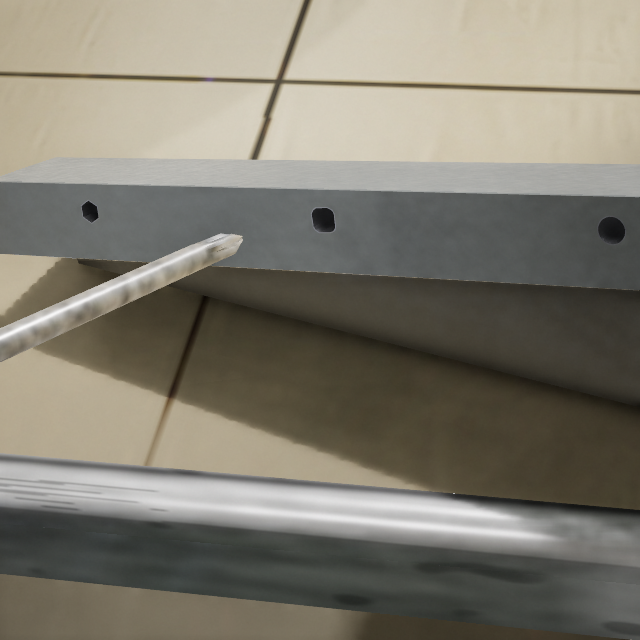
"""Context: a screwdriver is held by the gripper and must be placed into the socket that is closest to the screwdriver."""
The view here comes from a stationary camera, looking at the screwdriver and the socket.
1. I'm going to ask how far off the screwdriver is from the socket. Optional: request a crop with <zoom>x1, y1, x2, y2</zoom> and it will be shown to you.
<zoom>140, 130, 360, 350</zoom>
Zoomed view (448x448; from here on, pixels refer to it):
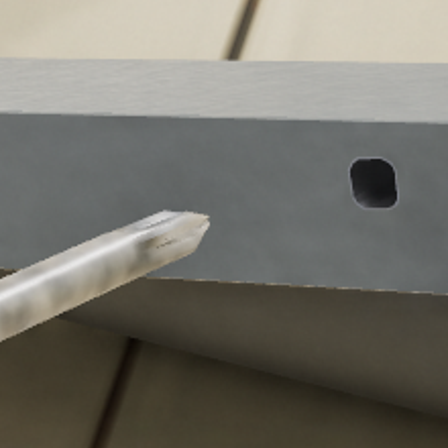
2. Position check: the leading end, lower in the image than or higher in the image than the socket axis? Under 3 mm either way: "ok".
higher
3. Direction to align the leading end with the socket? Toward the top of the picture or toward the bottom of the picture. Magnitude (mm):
down, 4.6 mm
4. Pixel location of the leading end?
[204, 220]
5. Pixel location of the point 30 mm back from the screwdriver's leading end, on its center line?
[38, 294]
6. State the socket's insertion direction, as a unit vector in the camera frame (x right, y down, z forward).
[0.52, -0.31, 0.80]
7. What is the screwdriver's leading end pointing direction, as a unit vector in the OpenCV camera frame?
[0.51, -0.29, 0.81]
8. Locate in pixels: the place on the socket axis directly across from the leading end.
[223, 258]
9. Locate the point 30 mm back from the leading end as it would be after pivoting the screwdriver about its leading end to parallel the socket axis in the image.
[37, 299]
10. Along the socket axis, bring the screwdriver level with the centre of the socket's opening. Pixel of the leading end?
[357, 148]
